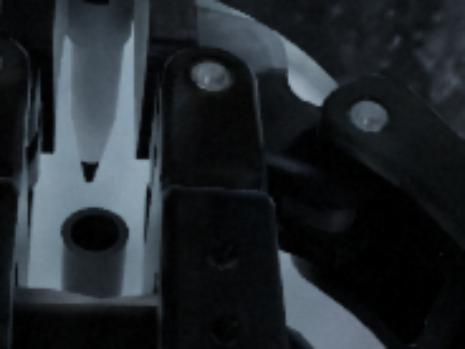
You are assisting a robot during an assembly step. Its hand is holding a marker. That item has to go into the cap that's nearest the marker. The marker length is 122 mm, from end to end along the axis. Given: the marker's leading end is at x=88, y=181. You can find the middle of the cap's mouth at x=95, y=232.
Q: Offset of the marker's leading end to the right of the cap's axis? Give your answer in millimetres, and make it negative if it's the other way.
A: -1.6

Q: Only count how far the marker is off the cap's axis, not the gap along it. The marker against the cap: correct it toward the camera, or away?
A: toward the camera

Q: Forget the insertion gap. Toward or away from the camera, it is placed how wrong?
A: Too far away from the camera
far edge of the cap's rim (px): x=95, y=214
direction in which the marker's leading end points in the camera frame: [-0.08, 0.75, 0.65]
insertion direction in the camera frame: [-0.07, 0.75, 0.65]

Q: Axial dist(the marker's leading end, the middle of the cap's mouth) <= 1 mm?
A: no
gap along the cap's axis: 12.0 mm
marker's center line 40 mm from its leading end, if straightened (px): x=96, y=5
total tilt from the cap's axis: 1°
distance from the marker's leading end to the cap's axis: 2.2 mm
